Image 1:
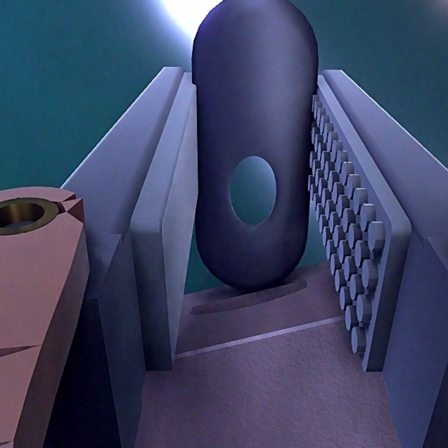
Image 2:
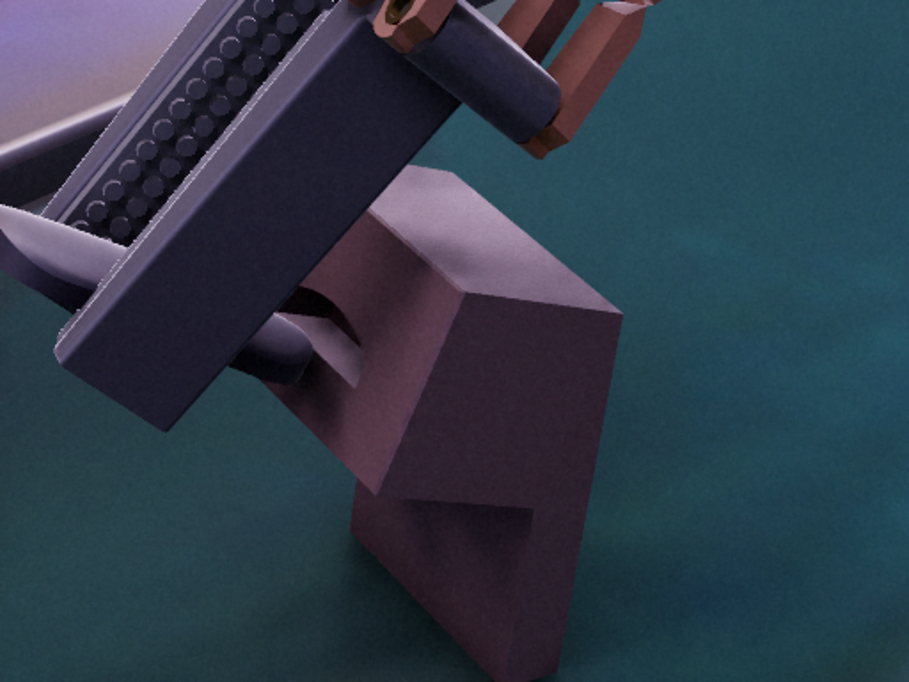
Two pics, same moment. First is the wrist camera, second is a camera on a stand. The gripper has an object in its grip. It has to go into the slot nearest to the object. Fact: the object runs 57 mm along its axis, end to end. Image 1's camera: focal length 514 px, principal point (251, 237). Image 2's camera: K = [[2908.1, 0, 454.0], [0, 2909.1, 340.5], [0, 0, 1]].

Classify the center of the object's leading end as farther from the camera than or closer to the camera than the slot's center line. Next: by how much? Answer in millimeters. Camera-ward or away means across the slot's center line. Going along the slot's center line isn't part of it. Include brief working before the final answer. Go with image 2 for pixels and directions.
Image 2: leading end at (303, 352), slot at (324, 326)
Image 1: leading end at (250, 286), slot at (248, 299)
Let g be the gap along the axis, d the offset away from image 2's camera, and s the offset downward in image 2
s ≈ 4.4 mm
In image 2 it looks 2.6 mm out along the axis: 0.78 g + 0.62 d = 2.6
In image 1 it looks 1.2 mm across the axis (right is positive): 0.94 d - 0.35 s = 1.2
Solving: g = 1.0 mm, d = 2.9 mm
=> 2.9 mm farther

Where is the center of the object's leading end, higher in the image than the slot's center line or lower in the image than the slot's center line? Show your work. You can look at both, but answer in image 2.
Leading end at (303, 352), slot at (324, 326)
Gap along the axis ≈ 1.1 mm
Pushed straight in, it lands at (309, 353)
Its miss has a component of 28.4 px down in the image
Scale that way ≈ 6.39 px/mm
Offset = 28.4 / 6.39 = 4.4 mm
=> lower

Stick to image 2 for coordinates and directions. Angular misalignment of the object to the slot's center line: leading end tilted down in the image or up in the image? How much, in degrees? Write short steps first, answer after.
Leading end at (303, 352)
50 mm back along its center line: (24, 242)
If it were straight, that would be at (34, 321)
The difference has a component of 77.6 px up in the image
At about 6.81 px/mm, that's 77.6 / 6.81 = 11.4 mm
Its back end leans asin(11.4 / 50) = 13° that way, so its leading end points down in the image
=> 13° down

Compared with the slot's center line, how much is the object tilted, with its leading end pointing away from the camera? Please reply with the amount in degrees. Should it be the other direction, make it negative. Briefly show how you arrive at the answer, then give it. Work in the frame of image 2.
If it were straight, the object would be seen about 52° from end-on
It's seen about 63° from end-on
Its back end leans 63 - 52 = 11° farther from the camera, so its leading end points closer to the camera
=> -11

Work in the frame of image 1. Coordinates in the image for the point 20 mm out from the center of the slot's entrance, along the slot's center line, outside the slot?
(224, 205)

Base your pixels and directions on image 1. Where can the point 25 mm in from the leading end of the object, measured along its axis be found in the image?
(252, 170)

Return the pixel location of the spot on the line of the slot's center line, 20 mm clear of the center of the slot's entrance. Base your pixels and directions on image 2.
(221, 313)

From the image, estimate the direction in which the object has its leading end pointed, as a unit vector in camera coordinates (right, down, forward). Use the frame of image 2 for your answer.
[0.80, 0.33, 0.50]

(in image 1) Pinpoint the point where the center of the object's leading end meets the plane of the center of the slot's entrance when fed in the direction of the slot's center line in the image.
(251, 291)

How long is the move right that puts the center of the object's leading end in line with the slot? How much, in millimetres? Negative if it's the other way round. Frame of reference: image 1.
-1.1

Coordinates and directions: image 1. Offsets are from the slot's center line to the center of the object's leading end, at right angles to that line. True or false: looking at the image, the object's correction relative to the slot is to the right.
False
